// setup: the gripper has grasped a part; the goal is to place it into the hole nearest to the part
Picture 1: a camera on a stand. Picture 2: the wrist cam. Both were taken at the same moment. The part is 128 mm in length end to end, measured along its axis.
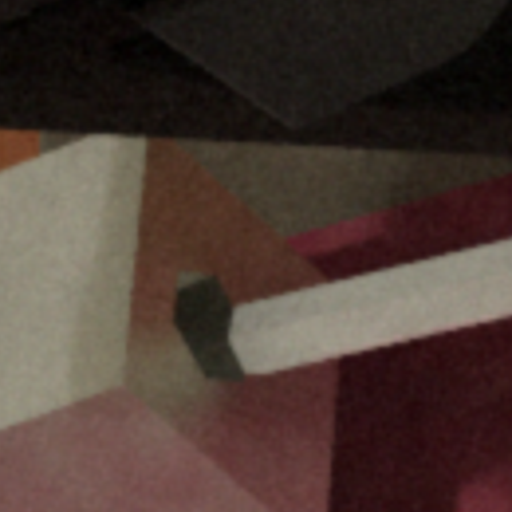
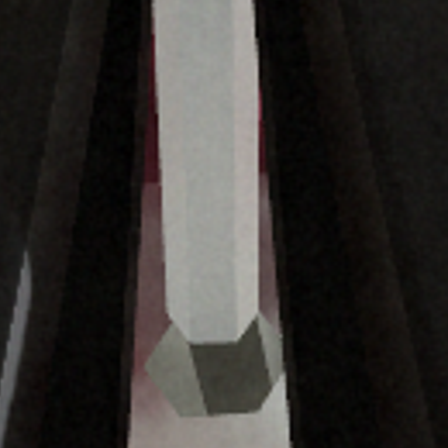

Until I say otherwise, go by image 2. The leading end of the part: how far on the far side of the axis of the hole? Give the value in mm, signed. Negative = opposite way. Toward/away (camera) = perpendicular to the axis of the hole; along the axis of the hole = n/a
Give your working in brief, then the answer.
Image 2: leading end at [213, 312], hole at [218, 361]
Image 1: leading end at [250, 339], hole at [210, 326]
Let g be the gap along the axis, d the offset away from image 2's camera, and s the offset to the right in image 2
s ≈ 0.4 mm
In image 2 it looks 3.5 mm out along the axis: 0.57 g + 0.82 d = 3.5
In image 1 it looks 2.6 mm out along the axis: 0.86 g + 0.42 d - 0.28 s = 2.6
Solving: g = 1.6 mm, d = 3.1 mm
Answer: 3.1

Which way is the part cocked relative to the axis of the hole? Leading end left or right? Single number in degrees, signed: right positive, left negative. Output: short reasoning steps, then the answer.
Leading end at [213, 312]
30 mm back along its center line: [206, 30]
If it were straight, that would be at [148, 38]
The difference has a component of 58.0 px right
At about 16.69 px/mm, that's 58.0 / 16.69 = 3.5 mm
Its tail end leans asin(3.5 / 30) = 7° that way, so its leading end points left
Answer: -7
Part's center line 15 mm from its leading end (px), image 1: [404, 303]
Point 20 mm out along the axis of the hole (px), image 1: [417, 250]
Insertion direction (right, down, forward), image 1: [-0.80, 0.30, 0.51]
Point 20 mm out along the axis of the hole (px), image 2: [177, 192]
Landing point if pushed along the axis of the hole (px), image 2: [216, 325]
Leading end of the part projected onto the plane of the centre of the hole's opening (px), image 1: [233, 346]

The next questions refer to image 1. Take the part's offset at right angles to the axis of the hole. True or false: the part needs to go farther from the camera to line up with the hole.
False

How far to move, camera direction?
2.4 mm toward the camera.
